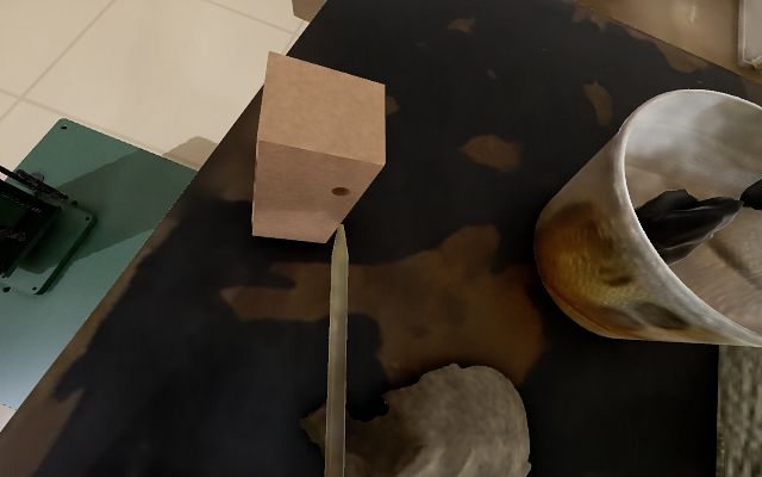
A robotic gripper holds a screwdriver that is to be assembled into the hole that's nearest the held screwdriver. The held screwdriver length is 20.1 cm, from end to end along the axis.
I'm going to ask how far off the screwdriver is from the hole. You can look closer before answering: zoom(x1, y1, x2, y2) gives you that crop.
zoom(270, 160, 400, 290)
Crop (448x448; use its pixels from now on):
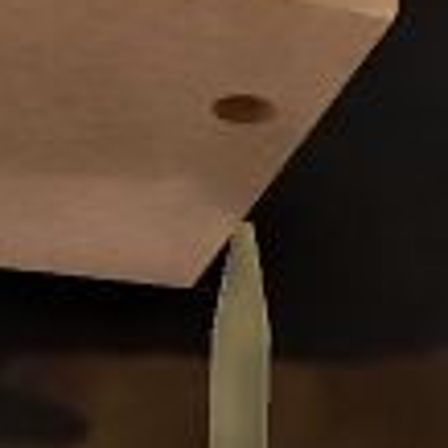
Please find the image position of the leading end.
(243, 224)
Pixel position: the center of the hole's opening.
(245, 110)
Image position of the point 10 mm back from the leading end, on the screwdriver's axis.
(242, 312)
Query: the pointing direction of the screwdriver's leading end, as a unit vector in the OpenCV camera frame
[-0.02, -0.96, 0.28]
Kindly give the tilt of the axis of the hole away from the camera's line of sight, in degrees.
64
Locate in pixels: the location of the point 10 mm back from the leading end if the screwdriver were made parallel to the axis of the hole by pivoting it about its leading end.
(240, 311)
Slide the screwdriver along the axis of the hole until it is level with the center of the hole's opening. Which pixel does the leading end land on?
(247, 128)
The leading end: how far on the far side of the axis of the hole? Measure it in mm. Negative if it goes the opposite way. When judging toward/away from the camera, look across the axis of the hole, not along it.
5
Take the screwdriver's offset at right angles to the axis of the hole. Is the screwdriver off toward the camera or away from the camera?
away from the camera
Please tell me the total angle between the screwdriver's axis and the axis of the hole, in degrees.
2
